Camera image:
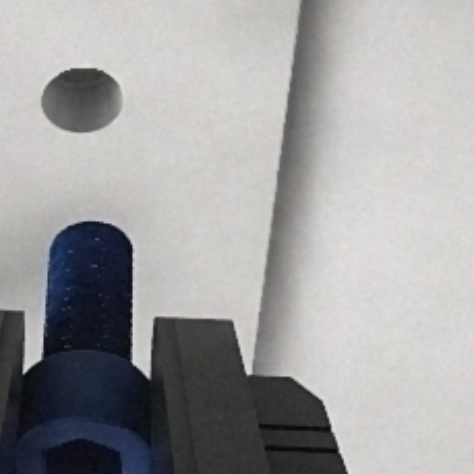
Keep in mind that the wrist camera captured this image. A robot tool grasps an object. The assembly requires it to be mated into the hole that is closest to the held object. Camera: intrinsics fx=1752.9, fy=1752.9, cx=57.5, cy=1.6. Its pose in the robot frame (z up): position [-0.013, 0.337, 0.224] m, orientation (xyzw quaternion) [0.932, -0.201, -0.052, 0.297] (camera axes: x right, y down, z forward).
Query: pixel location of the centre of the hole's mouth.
(82, 101)
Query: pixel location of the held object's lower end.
(91, 248)
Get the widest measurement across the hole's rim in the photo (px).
81 px
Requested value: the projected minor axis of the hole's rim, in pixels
63 px
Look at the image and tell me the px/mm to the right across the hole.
8.9
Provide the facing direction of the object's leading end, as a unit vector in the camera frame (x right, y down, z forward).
[0.04, -0.55, 0.83]
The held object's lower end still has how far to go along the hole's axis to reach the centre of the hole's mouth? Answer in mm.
26.7 mm
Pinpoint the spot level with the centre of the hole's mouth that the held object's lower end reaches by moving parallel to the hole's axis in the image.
(82, 83)
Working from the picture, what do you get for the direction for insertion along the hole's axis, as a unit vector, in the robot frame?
[0.00, 0.00, -1.00]
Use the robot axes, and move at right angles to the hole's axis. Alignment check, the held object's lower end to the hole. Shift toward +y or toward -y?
-y
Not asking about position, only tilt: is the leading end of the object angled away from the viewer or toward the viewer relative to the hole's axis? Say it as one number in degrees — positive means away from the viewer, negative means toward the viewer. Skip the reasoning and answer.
2
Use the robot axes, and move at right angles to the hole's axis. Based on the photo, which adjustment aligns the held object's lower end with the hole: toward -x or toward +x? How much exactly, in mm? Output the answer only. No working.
-x, 0.9 mm
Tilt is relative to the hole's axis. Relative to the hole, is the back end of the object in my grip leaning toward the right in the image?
No
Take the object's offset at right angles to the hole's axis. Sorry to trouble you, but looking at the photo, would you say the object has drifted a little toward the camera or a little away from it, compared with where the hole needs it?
toward
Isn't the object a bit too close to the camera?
Yes
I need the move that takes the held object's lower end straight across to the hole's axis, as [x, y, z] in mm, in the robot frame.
[-0.9, -2.3, 0.0]
